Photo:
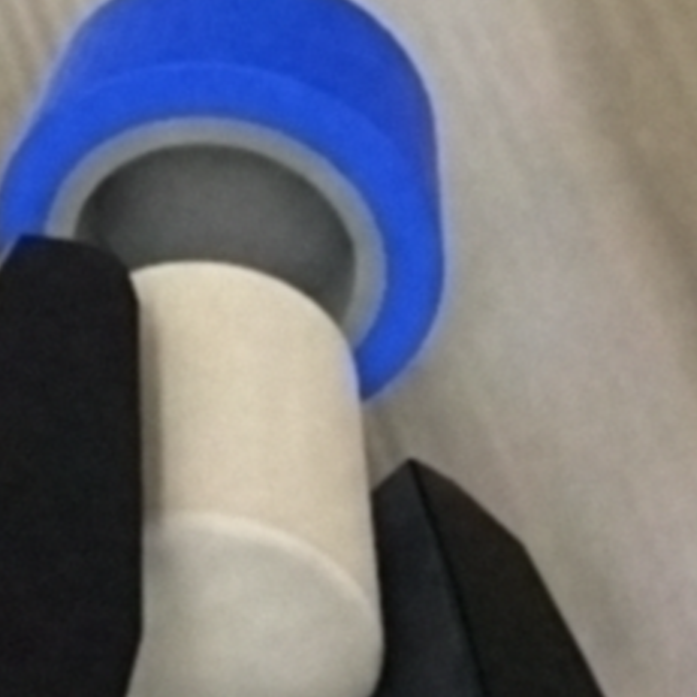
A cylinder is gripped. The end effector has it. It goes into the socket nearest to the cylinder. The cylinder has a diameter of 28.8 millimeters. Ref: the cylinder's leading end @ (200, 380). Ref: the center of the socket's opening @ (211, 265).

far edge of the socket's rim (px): (191, 373)
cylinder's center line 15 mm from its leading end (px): (195, 505)
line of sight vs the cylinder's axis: 43°
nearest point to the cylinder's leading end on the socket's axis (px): (184, 408)
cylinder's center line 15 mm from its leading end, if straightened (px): (178, 500)
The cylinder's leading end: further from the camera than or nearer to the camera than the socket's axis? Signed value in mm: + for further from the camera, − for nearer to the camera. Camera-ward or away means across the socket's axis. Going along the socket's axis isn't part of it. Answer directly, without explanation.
-3.8
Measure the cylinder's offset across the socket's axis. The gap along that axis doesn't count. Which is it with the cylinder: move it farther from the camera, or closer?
Move it farther from the camera, 3.8 mm.
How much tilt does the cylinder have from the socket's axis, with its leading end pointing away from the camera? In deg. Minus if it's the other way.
-1
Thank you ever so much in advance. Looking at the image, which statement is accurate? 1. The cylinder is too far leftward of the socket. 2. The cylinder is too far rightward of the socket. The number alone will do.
2
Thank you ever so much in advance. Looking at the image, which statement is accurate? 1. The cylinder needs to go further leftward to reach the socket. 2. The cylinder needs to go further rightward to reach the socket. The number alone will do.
1
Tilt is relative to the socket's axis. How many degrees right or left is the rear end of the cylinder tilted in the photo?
5° right.
